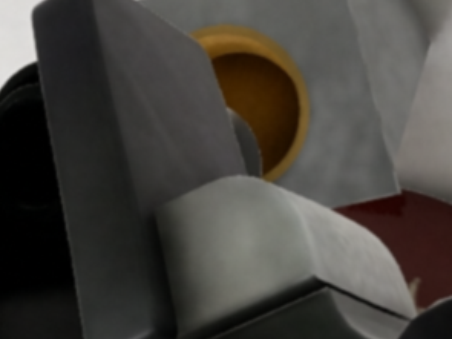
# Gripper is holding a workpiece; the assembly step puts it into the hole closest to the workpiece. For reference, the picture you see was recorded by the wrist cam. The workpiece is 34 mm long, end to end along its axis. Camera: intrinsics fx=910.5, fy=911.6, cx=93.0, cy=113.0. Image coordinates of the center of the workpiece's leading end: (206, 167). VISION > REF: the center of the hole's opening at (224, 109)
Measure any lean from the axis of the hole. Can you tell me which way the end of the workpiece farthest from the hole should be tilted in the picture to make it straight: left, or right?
Right
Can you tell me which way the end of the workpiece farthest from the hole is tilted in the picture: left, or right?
Left
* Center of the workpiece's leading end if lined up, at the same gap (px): (208, 100)
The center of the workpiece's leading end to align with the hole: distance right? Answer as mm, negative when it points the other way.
0.3
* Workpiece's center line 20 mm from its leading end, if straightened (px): (179, 164)
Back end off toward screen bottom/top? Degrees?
Toward screen top, 2°
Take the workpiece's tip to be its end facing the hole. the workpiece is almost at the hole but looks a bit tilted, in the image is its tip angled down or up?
its tip is angled down.
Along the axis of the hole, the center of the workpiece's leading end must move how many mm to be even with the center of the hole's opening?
Hard to tell from nearly end-on: roughly 13 to 28 mm. A side view would help.
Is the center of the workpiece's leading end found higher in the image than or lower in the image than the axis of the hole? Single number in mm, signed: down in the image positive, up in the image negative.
8.7
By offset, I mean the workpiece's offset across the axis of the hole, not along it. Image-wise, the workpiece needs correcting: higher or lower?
Higher
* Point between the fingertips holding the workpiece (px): (44, 82)
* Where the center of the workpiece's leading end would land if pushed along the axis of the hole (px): (222, 168)
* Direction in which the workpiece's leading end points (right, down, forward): [0.62, 0.09, 0.78]
